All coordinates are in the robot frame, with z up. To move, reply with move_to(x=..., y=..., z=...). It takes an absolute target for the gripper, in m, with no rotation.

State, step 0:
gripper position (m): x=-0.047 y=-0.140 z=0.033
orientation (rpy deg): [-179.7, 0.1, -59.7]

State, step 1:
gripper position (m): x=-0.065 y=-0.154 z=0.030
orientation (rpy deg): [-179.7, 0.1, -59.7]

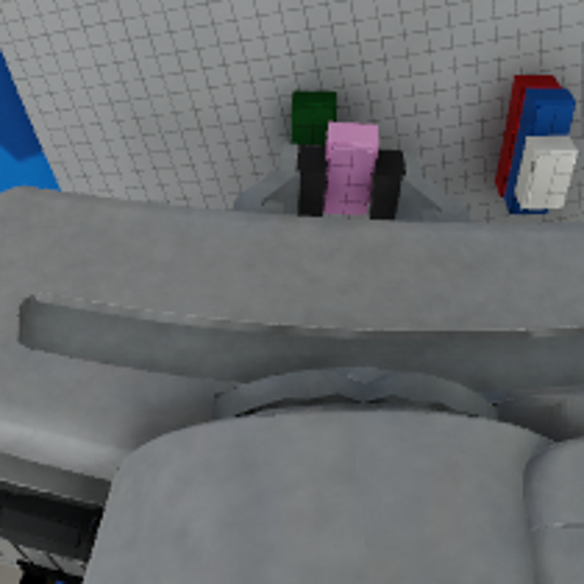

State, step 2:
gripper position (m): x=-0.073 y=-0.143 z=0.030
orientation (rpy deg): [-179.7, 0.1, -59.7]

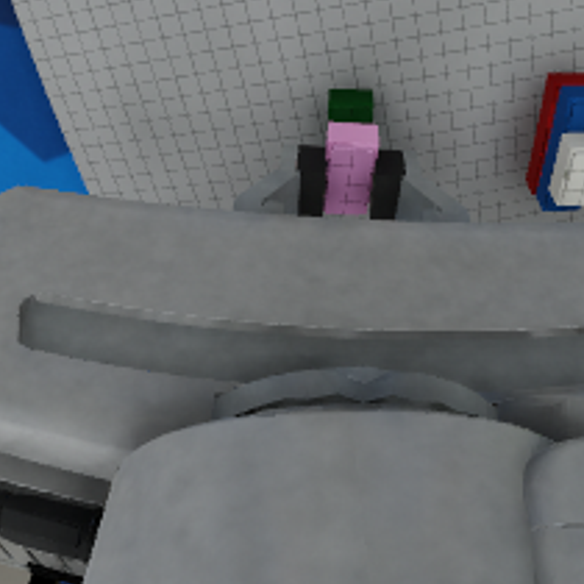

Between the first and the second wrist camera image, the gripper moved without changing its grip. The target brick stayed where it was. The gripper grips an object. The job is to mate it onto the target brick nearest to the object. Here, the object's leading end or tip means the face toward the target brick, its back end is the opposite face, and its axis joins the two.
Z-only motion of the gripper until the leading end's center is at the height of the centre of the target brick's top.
move_to(x=-0.073, y=-0.143, z=0.017)
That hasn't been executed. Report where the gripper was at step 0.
x=-0.047 y=-0.140 z=0.033
